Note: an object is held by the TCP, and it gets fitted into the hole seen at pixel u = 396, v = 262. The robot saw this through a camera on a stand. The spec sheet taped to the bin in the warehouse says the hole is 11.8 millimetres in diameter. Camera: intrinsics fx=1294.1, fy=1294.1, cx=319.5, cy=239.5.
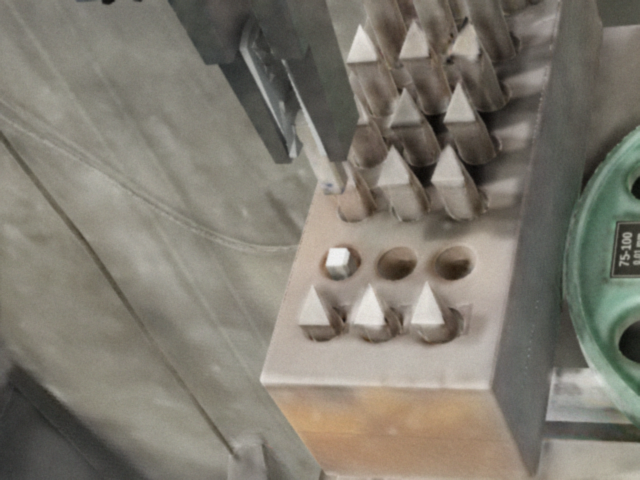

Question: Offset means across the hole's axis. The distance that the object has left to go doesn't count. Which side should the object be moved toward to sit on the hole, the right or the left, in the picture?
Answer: right
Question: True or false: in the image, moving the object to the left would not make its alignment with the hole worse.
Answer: False
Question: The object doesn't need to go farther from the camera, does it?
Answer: No, it doesn't.
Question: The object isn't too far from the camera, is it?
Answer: Yes, it is.
